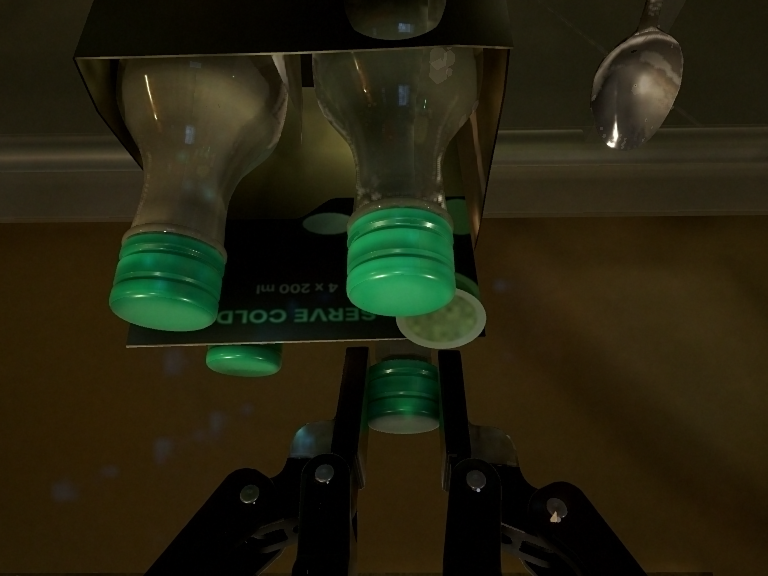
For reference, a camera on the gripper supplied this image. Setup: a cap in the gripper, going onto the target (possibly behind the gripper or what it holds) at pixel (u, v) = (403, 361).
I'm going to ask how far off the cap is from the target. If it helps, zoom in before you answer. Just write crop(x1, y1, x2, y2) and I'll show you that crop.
crop(330, 320, 450, 440)
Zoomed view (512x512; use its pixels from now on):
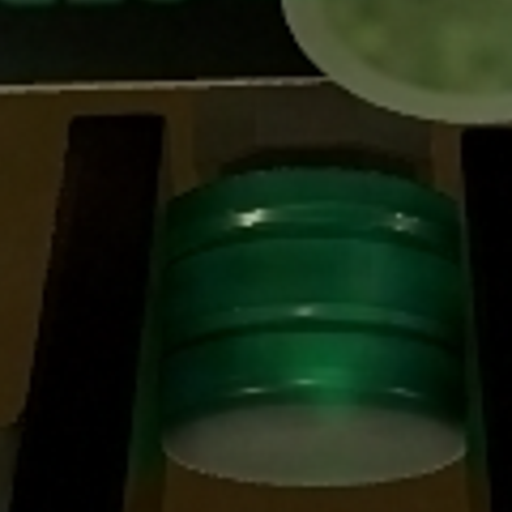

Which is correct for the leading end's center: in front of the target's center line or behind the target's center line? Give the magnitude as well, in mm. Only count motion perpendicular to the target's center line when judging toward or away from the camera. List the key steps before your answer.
Leading end at (313, 226), target at (314, 177)
Gap along the axis ≈ 5.1 mm
Pushed straight on, it lands at (312, 163)
Its miss has a component of 13.7 px toward the viewer
Scale that way ≈ 3.45 px/mm
Offset = 13.7 / 3.45 = 4.0 mm
Answer: 4.0 mm in front

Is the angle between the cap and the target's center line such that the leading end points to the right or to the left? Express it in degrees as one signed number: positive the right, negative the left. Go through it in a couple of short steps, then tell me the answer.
Leading end at (313, 226)
10 mm back along its center line: (312, 351)
If it were straight, that would be at (315, 356)
The difference has a component of 3.3 px to the left
At about 13.2 px/mm, that's 3.3 / 13.2 = 0.2 mm
Its tail end leans asin(0.2 / 10) = 1° that way, so its leading end points to the right
Answer: 1

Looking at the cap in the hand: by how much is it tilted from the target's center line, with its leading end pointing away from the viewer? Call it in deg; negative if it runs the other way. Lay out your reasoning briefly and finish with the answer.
If it were straight, the cap would be seen about 76° from end-on
It's seen about 69° from end-on
Its tail end leans 76 - 69 = 7° toward the viewer, so its leading end points away from the viewer
Answer: 7

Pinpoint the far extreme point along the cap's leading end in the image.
(313, 283)

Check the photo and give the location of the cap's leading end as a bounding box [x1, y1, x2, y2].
[151, 162, 476, 283]

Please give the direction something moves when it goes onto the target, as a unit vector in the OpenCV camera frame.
[0.00, -0.91, 0.41]

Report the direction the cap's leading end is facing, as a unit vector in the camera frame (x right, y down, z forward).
[0.03, -0.85, 0.52]

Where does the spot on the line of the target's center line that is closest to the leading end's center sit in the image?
(315, 239)
